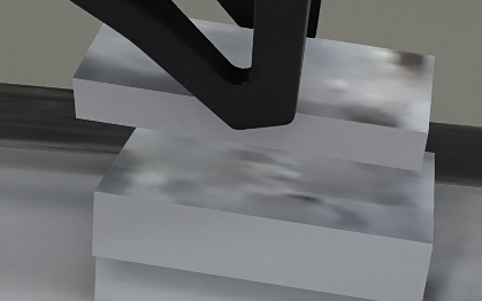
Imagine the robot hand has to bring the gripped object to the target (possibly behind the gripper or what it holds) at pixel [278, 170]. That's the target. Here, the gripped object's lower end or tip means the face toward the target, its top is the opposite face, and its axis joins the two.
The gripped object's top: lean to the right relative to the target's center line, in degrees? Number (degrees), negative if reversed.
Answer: -2
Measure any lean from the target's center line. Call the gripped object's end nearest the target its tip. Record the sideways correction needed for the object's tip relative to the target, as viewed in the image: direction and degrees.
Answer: Left, 2°
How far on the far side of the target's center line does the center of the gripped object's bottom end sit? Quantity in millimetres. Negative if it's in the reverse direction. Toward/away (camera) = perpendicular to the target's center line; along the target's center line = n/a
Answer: 0
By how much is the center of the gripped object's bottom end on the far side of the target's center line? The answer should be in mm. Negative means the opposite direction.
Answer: 0
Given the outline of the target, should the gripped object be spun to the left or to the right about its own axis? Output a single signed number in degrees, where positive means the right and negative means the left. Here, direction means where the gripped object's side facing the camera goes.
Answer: 0
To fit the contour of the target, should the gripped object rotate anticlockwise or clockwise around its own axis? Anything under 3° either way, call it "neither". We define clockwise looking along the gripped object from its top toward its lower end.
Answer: neither
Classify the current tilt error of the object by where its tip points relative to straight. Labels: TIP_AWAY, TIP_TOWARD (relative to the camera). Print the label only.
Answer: TIP_AWAY
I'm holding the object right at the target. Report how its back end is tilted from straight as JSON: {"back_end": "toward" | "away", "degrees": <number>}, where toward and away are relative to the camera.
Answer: {"back_end": "toward", "degrees": 15}
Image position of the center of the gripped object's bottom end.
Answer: (259,105)
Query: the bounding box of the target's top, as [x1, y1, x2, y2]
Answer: [91, 107, 436, 245]
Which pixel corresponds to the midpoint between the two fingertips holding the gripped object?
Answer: (276,83)
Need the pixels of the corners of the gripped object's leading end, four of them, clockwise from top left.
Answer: (114,44), (427,93), (420,171), (75,117)
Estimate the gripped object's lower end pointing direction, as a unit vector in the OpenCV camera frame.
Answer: [-0.11, 0.78, 0.61]
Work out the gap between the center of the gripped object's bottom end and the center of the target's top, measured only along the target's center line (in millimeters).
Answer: 17 mm
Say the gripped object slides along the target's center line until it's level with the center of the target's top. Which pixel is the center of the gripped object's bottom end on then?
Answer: (253,166)
